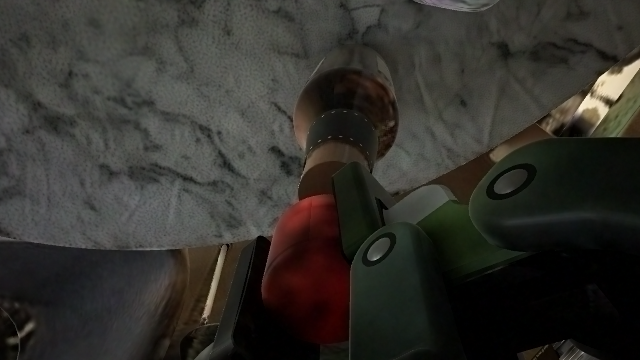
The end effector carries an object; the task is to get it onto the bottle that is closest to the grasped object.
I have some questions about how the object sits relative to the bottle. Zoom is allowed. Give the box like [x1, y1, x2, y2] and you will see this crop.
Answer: [230, 120, 430, 320]
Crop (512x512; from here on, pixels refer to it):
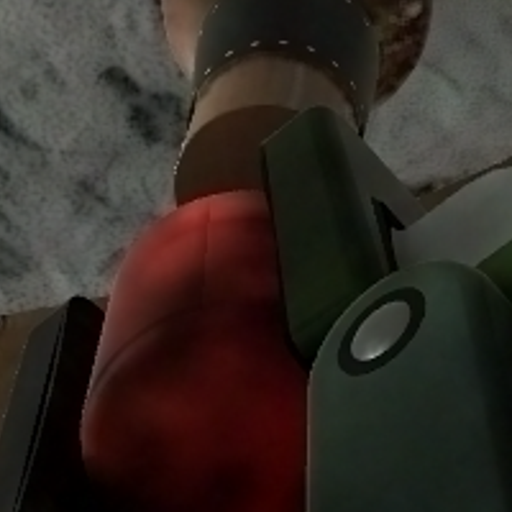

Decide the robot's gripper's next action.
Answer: Swing the object's tail end 6.6° left, pivoting on its leading end. Then slide it straight on.
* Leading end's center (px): (248, 313)
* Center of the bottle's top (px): (264, 191)
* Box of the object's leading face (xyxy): [109, 189, 385, 426]
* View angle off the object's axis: 32.4°
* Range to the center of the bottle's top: 12.6 cm
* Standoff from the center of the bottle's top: 26 mm
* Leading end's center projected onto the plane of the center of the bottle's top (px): (268, 191)
